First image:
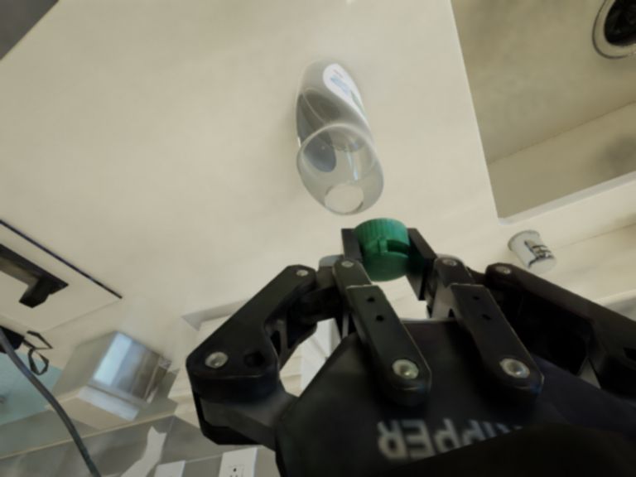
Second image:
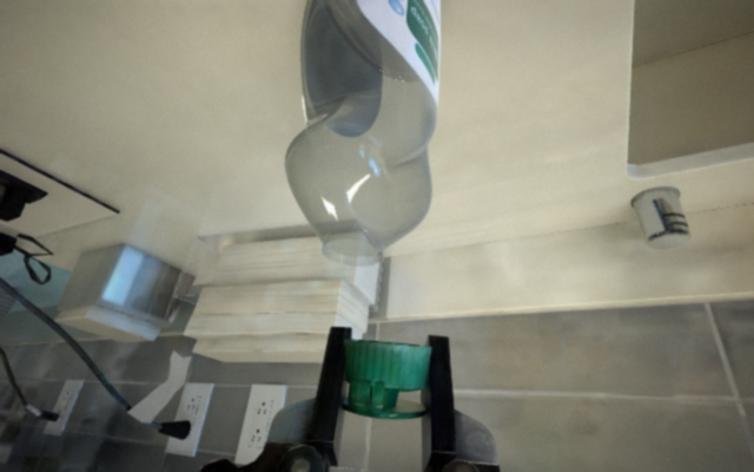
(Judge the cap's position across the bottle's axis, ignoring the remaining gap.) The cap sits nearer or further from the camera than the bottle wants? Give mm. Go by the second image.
Nearer, 1.1 mm.
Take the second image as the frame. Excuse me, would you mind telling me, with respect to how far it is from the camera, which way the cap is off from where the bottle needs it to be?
Too near the camera
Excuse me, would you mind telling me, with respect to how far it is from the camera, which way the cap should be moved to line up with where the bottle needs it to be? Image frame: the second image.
Farther from the camera
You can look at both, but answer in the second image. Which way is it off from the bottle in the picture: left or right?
Right
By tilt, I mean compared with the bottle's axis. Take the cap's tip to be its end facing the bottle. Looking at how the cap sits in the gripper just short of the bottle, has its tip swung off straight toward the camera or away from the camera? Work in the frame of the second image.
Its tip has swung 14° toward the camera.
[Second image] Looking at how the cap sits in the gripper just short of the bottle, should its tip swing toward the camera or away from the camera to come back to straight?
Its tip should swing 14° away from the camera.
